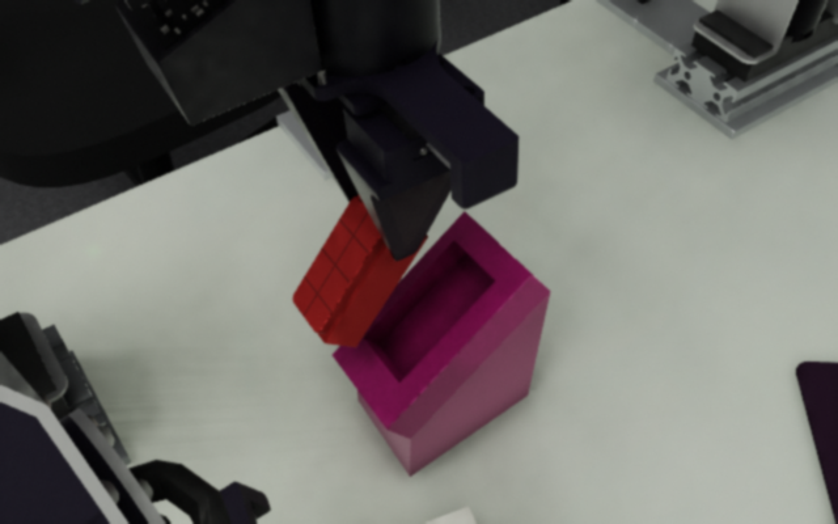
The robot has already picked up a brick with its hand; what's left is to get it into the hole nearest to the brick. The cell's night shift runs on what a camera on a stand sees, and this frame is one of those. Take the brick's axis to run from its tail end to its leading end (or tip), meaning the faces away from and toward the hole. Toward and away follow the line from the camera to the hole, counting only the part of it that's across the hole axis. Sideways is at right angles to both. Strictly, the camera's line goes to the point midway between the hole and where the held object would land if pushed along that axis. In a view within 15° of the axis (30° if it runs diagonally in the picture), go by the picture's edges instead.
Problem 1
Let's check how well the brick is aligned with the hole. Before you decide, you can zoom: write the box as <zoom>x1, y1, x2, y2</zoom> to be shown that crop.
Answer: <zoom>270, 110, 590, 430</zoom>
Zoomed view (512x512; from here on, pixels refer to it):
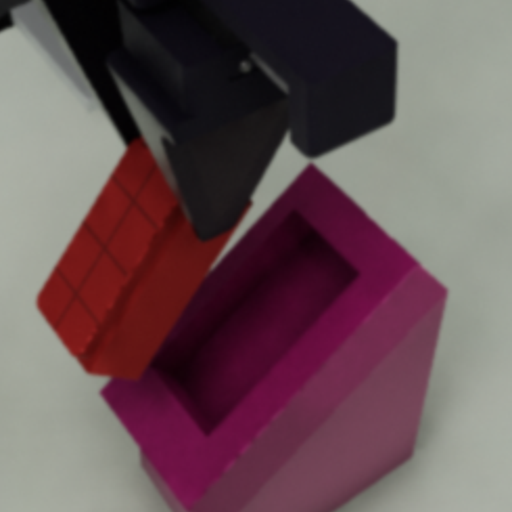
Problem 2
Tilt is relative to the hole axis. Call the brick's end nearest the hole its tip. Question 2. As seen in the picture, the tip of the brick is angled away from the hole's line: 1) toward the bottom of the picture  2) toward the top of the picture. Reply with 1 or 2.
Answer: 2
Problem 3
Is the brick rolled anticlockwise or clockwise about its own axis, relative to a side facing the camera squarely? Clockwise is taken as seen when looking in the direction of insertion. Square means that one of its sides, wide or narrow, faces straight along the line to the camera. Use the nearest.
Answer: clockwise
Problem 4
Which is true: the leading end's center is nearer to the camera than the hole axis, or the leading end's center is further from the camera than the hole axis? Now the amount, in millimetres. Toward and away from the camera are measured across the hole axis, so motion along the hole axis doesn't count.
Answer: further, 15 mm
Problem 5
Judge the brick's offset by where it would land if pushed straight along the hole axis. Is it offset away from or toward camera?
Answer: Away
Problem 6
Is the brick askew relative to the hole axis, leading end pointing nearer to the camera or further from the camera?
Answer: nearer
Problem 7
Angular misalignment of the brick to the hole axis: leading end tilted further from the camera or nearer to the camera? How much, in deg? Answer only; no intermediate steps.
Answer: nearer, 3.0 degrees
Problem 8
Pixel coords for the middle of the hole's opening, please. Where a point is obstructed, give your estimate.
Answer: [251, 320]
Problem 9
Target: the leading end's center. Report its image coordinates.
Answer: [165, 260]
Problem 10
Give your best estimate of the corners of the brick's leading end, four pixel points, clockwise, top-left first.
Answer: [194, 140], [253, 202], [137, 381], [85, 313]
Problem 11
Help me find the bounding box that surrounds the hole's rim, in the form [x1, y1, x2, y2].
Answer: [149, 208, 360, 437]
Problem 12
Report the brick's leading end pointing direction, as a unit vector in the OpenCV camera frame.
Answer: [0.66, 0.15, 0.73]
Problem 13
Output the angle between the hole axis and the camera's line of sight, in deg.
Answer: 36.2 degrees
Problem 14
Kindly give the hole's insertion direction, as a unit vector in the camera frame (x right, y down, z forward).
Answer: [0.50, 0.37, 0.78]
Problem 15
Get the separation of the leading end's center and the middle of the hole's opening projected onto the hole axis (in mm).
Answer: 31 mm
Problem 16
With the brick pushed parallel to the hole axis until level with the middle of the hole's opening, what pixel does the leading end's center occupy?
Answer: [221, 297]
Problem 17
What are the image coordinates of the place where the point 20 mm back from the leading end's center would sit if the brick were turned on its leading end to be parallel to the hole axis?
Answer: [126, 234]
